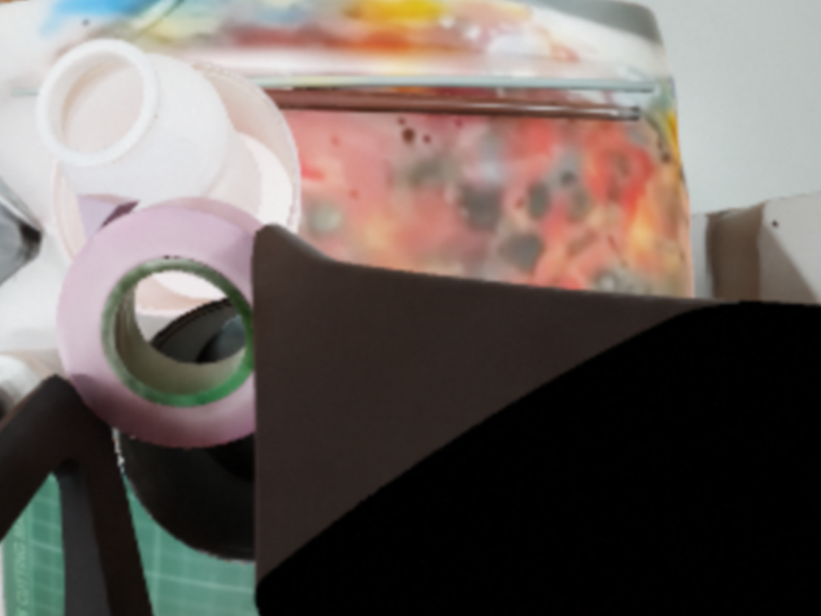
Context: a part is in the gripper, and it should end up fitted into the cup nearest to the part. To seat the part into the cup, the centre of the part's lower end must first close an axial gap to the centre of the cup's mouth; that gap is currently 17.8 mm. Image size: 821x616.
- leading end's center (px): [194, 307]

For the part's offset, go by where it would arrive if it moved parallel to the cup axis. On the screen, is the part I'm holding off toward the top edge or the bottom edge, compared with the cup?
top

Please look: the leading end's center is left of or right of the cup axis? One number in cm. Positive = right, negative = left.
-0.8

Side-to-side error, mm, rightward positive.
-8 mm
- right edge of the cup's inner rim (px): [398, 435]
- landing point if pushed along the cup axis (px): [215, 307]
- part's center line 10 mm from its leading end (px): [183, 322]

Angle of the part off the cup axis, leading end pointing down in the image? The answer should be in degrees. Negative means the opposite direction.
-14
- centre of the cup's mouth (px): [253, 438]
